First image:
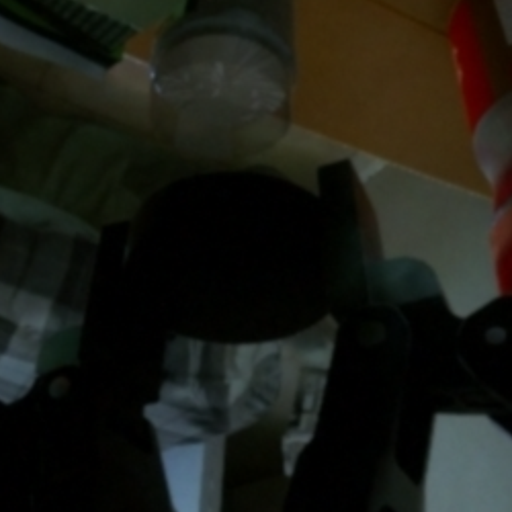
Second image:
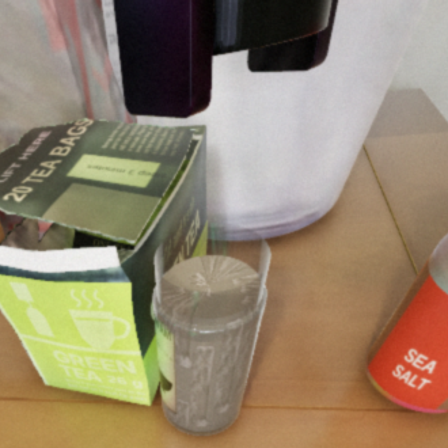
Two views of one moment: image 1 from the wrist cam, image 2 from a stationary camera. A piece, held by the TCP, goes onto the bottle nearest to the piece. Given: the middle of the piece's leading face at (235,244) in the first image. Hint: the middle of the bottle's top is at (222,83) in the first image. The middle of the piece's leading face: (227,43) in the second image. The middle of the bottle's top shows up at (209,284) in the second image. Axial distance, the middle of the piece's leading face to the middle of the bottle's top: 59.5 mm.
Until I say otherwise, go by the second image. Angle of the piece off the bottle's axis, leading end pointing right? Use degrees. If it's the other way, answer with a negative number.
+2
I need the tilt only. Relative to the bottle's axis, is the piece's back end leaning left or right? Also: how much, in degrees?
2° left
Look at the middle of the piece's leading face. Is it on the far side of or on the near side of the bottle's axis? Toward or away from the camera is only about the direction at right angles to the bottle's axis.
Far side
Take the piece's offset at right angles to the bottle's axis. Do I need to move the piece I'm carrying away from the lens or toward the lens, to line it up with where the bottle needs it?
I need to move it toward the lens.
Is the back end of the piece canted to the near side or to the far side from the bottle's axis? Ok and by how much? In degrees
8° to the far side
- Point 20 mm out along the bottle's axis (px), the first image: (216,137)
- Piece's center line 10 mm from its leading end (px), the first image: (234,282)
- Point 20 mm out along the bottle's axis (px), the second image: (212,231)
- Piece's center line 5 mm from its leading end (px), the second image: (229,12)
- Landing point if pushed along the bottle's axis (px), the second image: (211,262)
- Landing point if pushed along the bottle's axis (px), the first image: (248,55)
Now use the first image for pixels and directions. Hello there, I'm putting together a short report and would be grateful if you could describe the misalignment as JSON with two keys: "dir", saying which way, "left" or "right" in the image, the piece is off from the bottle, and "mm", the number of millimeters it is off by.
{"dir": "right", "mm": 6.4}
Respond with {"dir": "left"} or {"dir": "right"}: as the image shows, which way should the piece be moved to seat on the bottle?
{"dir": "left"}
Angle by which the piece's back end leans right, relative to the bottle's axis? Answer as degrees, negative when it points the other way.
+1
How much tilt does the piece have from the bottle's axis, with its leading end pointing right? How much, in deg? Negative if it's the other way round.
-1
